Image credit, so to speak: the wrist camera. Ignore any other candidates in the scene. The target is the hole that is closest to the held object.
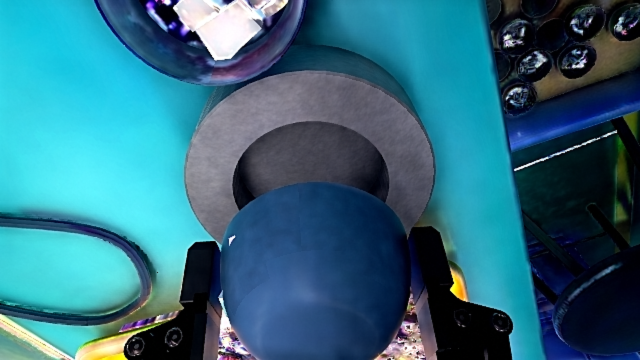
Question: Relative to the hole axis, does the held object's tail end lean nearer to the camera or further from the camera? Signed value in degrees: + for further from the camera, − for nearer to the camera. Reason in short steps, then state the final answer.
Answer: If it were straight, the held object would be seen about 47° from end-on
It's seen about 46° from end-on
Its tail end leans 47 - 46 = 1° nearer to the camera, so its leading end points further from the camera
Answer: -1
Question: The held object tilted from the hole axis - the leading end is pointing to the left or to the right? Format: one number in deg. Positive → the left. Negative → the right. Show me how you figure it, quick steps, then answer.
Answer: Leading end at [315, 256]
30 mm back along its center line: [318, 335]
If it were straight, that would be at [319, 336]
The difference has a component of 0.4 px to the left
At about 3.62 px/mm, that's 0.4 / 3.62 = 0.1 mm
Its tail end leans asin(0.1 / 30) = 0° that way
Answer: 0
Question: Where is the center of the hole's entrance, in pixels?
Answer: [311, 190]
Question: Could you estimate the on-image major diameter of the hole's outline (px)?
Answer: 157 px
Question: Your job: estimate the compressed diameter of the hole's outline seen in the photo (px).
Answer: 124 px
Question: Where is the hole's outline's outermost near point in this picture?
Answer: [308, 121]
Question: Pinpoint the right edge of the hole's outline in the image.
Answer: [389, 186]
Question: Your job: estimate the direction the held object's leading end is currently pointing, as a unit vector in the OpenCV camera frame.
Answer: [-0.04, -0.58, 0.81]
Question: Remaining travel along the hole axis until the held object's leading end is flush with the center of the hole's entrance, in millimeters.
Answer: 37.5 mm
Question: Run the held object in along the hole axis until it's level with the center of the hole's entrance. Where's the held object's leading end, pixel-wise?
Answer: [311, 188]
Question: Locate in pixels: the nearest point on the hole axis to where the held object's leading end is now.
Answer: [315, 258]
